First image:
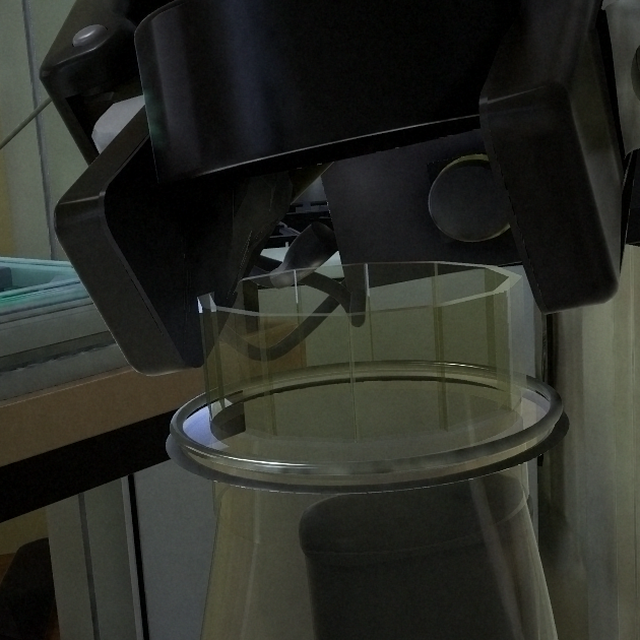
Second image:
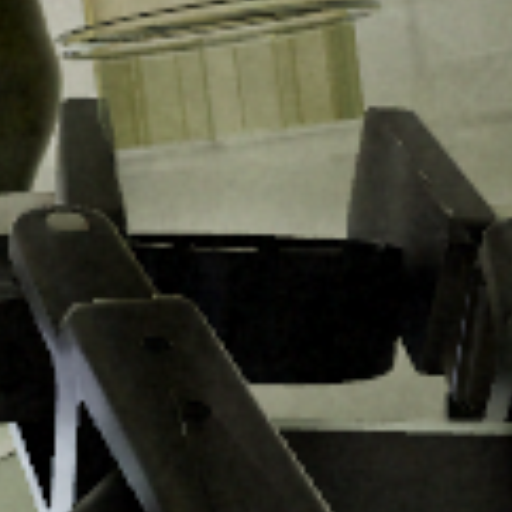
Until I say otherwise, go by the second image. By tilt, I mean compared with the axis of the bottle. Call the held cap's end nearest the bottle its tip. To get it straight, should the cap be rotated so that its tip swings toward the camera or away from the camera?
Toward the camera
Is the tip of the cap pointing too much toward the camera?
No
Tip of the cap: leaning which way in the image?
Right
